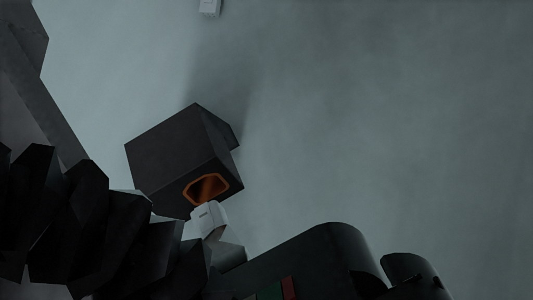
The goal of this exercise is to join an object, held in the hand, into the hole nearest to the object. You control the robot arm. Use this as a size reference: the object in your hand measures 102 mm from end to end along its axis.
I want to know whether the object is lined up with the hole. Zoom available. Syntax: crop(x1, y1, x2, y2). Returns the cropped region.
crop(160, 150, 260, 250)
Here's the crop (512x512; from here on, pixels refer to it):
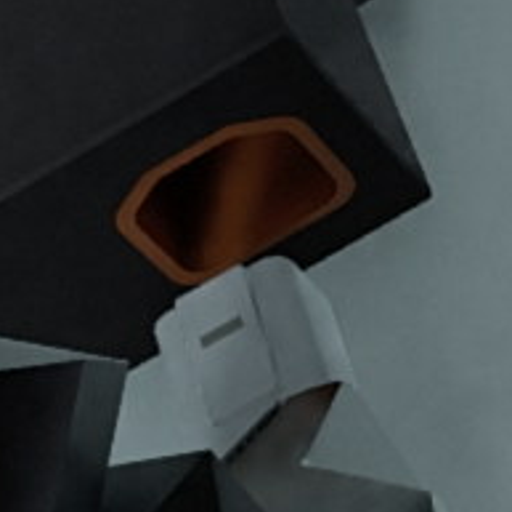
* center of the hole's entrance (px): (237, 202)
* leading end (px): (242, 317)
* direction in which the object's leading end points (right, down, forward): [-0.30, -0.67, 0.68]
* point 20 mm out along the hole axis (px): (324, 449)
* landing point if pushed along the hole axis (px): (212, 228)
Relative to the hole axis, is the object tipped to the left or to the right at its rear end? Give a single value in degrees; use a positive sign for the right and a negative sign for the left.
-1
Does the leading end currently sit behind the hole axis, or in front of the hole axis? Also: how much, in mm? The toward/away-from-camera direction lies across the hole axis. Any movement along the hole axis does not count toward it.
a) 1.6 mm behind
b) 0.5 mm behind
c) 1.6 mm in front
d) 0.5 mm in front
a
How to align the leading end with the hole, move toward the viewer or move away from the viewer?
toward
